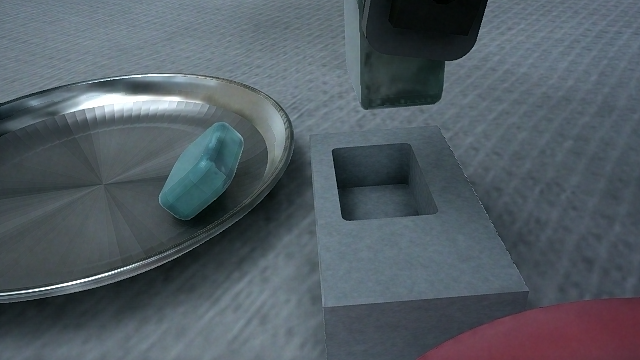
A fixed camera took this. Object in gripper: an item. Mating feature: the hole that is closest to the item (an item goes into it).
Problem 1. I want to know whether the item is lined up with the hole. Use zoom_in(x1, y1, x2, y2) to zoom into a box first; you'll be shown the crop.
zoom_in(240, 0, 530, 290)
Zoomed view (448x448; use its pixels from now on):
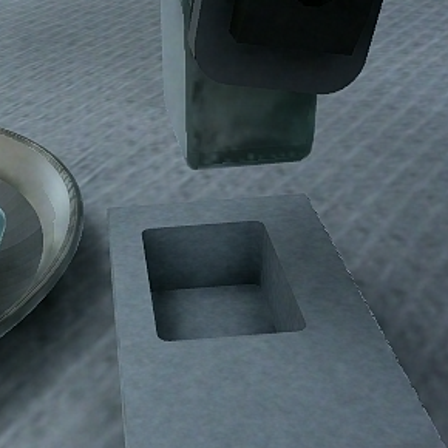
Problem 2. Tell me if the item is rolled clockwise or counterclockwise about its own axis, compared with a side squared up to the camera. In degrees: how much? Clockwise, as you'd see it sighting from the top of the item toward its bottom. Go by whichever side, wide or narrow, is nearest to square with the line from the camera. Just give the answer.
counterclockwise, 11°
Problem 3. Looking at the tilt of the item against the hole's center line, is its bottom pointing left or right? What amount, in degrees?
0°
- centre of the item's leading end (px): (231, 134)
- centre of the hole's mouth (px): (215, 274)
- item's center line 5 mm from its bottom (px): (231, 104)
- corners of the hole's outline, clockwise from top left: (140, 229), (262, 219), (309, 330), (158, 342)
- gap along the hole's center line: 26.6 mm
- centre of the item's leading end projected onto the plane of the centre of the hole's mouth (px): (228, 273)
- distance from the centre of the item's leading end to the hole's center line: 2.2 mm
